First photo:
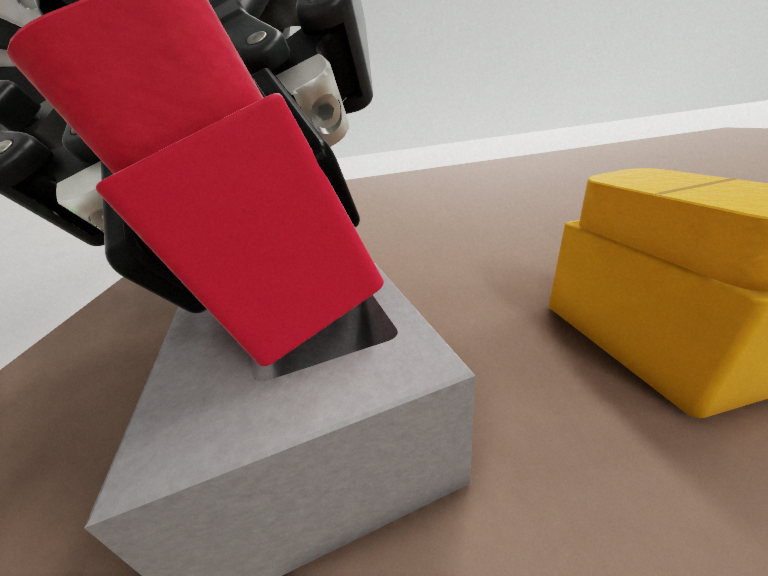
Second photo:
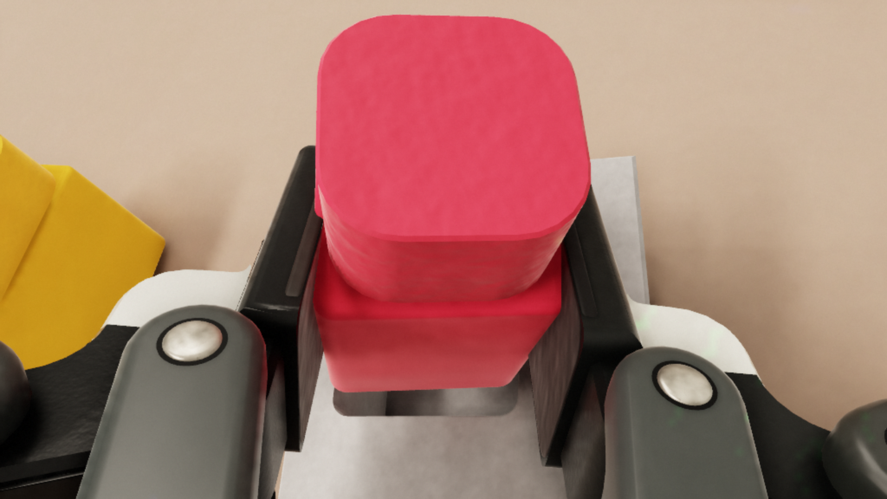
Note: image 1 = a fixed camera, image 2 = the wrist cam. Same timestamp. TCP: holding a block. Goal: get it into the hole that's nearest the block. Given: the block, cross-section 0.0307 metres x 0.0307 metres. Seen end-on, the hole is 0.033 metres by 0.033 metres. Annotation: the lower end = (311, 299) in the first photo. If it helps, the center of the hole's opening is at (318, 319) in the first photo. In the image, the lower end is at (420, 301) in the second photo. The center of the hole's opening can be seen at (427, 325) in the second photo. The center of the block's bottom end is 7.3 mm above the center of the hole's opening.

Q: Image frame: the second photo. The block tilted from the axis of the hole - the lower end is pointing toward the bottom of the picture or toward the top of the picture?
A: up
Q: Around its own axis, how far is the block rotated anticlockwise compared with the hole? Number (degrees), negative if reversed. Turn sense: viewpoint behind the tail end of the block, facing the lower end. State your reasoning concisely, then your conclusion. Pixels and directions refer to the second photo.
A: Across its lower end, its midline runs from (330, 303) to (507, 299)
Matched to the hole, that would run from (330, 295) to (507, 308)
So it's rolled about 6° anticlockwise
Answer: 6
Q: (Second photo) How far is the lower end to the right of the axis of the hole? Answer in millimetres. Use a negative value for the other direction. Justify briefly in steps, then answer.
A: Lower end at (420, 301), hole at (427, 325)
Gap along the axis ≈ 7.3 mm
Pushed straight in, it lands at (430, 317)
Its miss has a component of 3.0 px to the right
Scale that way ≈ 5.36 px/mm
Offset = 3.0 / 5.36 = 0.6 mm
Answer: 0.6
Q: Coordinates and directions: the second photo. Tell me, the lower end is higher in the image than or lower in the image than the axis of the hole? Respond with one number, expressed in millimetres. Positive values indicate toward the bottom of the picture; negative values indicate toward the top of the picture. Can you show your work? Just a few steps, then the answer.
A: Lower end at (420, 301), hole at (427, 325)
Gap along the axis ≈ 7.3 mm
Pushed straight in, it lands at (430, 317)
Its miss has a component of 7.7 px toward the top of the picture
Scale that way ≈ 5.15 px/mm
Offset = 7.7 / 5.15 = 1.5 mm
Answer: -1.5
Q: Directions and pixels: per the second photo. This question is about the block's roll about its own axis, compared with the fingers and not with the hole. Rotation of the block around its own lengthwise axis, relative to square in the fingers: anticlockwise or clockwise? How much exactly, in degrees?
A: anticlockwise, 7 deg
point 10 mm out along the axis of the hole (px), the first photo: (310, 286)
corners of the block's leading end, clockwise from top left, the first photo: (252, 310), (344, 251), (389, 284), (261, 373)
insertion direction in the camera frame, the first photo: [0.11, 0.86, 0.49]
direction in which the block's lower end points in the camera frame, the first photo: [0.41, 0.76, 0.50]
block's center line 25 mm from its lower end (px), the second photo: (430, 242)
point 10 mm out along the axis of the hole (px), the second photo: (412, 304)
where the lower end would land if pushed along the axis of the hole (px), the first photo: (317, 323)
